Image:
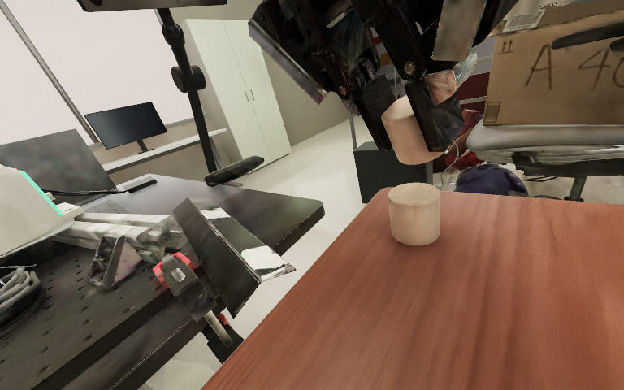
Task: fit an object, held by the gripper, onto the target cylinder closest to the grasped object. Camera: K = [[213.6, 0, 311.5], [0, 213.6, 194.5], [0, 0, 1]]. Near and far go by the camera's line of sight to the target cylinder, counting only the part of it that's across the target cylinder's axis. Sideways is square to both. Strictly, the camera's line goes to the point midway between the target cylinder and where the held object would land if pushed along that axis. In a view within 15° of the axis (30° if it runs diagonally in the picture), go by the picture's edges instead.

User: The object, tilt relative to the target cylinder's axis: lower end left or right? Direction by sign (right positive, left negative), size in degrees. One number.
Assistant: 13.6
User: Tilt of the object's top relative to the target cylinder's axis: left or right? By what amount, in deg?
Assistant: 13.6° left
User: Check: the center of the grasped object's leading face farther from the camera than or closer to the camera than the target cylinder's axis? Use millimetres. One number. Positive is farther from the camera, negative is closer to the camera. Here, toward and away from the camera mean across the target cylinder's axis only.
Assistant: 10.4
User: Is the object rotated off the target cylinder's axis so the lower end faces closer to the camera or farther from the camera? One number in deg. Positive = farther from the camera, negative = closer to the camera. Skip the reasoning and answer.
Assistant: 14.5
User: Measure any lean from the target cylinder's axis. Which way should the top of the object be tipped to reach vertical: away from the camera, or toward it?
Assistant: away
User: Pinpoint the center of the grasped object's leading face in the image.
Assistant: [422, 149]
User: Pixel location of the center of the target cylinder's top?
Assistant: [412, 192]
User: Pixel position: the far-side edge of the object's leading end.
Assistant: [420, 136]
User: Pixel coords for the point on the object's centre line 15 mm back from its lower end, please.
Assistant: [415, 127]
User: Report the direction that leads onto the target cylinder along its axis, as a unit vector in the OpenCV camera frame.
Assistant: [0.25, 0.87, 0.42]
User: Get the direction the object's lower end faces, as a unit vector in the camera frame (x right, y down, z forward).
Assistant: [0.54, 0.69, 0.48]
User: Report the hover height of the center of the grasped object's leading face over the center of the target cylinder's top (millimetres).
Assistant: 23.3
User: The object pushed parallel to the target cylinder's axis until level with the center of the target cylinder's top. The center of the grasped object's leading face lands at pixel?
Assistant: [424, 184]
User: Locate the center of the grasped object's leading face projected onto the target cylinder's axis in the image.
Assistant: [410, 156]
